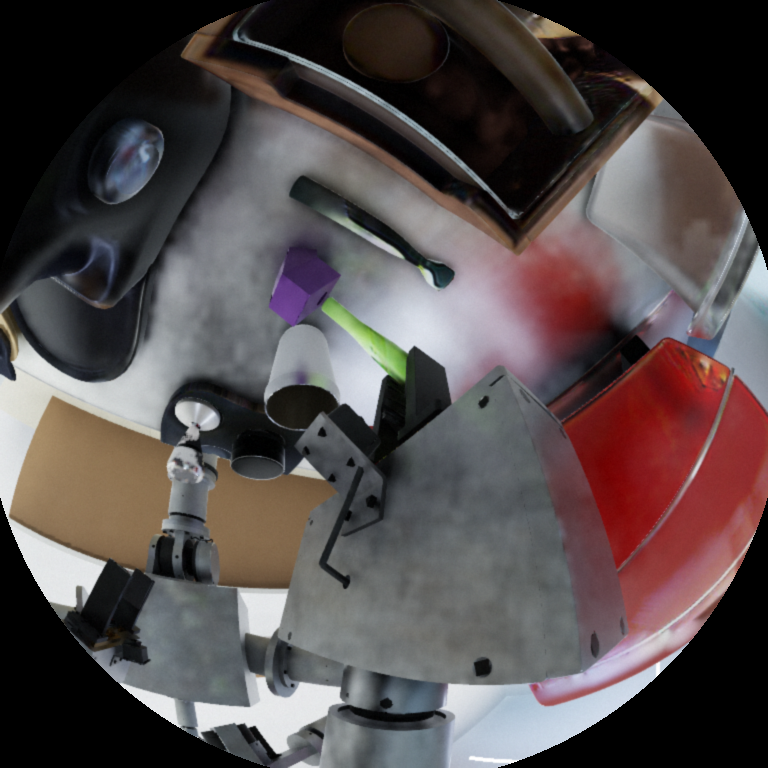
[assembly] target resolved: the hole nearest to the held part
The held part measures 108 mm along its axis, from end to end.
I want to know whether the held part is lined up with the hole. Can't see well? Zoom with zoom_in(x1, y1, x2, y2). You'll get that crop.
zoom_in(280, 260, 380, 360)
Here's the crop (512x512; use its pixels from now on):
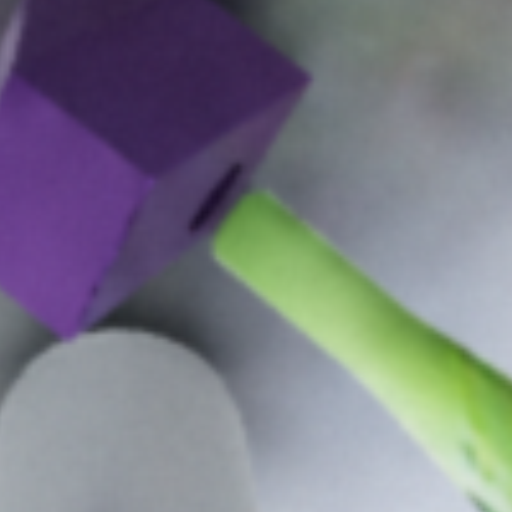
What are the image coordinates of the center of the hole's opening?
(215, 198)
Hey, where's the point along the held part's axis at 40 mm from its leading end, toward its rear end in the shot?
(452, 402)
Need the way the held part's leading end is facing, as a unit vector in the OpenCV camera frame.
[-0.76, -0.64, -0.16]
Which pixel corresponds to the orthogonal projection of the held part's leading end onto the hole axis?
(227, 208)
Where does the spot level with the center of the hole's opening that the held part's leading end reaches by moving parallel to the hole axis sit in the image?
(216, 204)
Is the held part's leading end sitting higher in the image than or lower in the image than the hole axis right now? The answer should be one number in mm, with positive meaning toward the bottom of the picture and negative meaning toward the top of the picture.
0.6
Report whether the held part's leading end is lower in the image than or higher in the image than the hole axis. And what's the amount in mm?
lower, 0.6 mm
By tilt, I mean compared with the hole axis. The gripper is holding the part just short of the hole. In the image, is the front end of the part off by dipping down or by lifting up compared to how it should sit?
up
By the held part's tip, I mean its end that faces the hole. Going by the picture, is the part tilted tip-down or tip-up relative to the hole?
tip-up
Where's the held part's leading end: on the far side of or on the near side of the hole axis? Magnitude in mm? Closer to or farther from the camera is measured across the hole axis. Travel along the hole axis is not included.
Can't tell exactly from this view: probably between 3.0 mm to the near side and 12.0 mm to the far side. A closer look or another angle would help.
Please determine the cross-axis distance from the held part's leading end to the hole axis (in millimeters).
3.1 mm
